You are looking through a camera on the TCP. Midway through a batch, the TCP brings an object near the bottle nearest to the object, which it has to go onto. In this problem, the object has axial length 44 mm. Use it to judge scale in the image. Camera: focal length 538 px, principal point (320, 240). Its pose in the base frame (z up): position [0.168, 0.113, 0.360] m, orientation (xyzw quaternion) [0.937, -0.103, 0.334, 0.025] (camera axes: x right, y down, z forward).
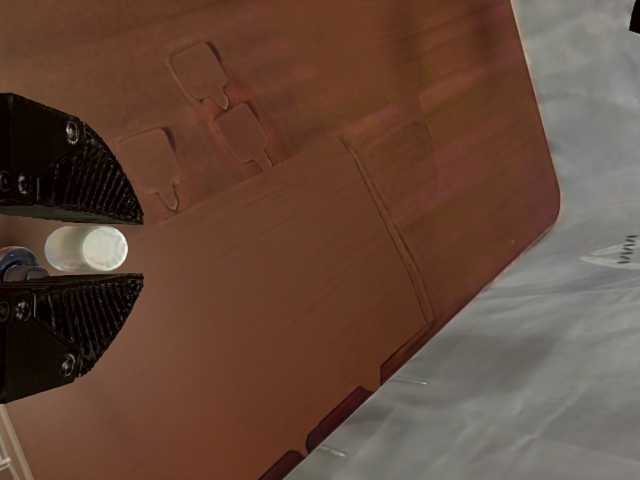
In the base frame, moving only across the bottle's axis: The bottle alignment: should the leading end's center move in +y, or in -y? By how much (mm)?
-y, 13.7 mm
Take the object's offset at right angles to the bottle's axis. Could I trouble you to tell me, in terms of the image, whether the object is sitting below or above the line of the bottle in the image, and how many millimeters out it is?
Above, 14.1 mm
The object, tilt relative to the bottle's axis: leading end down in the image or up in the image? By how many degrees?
Up, 0.5 deg
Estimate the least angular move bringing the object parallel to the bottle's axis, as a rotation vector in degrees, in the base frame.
[0, 0, 0]
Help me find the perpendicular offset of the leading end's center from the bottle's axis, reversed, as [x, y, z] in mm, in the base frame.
[-3.2, -13.7, 0.0]
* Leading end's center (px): (69, 248)
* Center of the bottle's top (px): (35, 280)
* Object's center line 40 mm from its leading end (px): (101, 248)
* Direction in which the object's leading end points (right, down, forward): [-0.63, 0.01, 0.78]
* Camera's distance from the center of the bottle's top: 28.2 cm
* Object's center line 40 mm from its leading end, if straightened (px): (102, 247)
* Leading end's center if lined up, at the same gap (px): (68, 285)
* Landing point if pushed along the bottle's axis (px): (36, 249)
